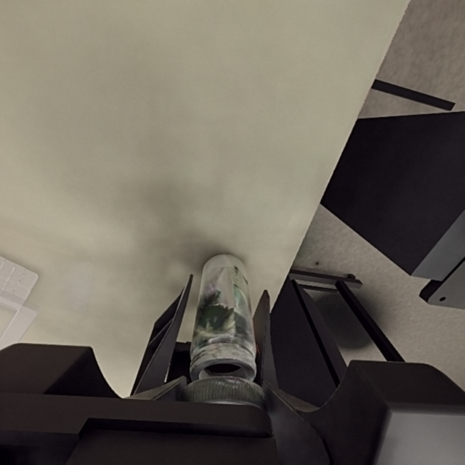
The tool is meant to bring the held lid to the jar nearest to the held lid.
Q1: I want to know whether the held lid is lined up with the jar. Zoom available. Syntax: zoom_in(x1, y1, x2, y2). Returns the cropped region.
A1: zoom_in(150, 300, 310, 460)
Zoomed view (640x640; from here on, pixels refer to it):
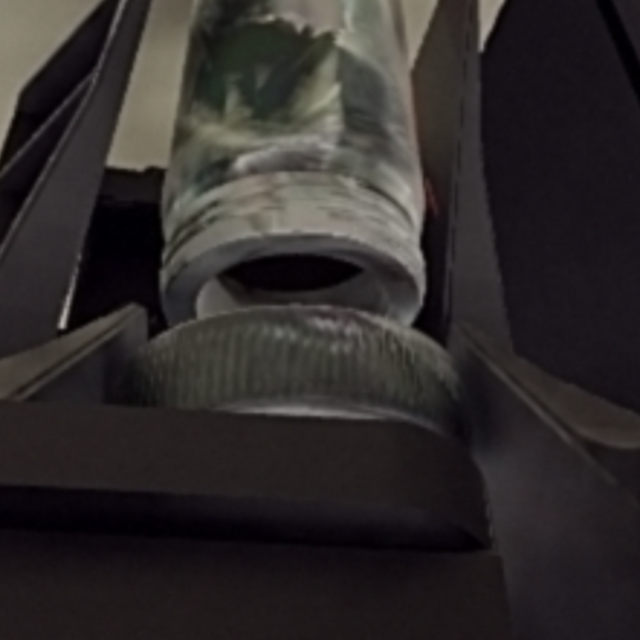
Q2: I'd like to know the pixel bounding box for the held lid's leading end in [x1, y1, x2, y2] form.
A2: [116, 302, 462, 463]
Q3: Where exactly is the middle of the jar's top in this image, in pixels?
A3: [292, 307]
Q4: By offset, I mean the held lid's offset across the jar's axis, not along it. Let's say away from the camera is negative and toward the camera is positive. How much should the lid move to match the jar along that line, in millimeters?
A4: -6.0 mm
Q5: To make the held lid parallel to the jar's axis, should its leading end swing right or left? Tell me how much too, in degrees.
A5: Left, 1°
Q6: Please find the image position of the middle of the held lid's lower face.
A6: [291, 391]
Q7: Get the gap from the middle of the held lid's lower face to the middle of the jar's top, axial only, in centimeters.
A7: 1.40 cm
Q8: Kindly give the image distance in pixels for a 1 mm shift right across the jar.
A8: 5.8
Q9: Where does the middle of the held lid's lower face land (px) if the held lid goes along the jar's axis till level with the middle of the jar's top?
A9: [292, 288]
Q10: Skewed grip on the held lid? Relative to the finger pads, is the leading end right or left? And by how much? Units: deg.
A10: Can't tell exactly from this view: somewhere between 23° left and 17° right. A closer look or another angle would help.
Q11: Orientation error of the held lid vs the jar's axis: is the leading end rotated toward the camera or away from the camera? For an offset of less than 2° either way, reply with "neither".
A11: neither
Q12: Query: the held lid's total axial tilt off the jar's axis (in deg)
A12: 1°
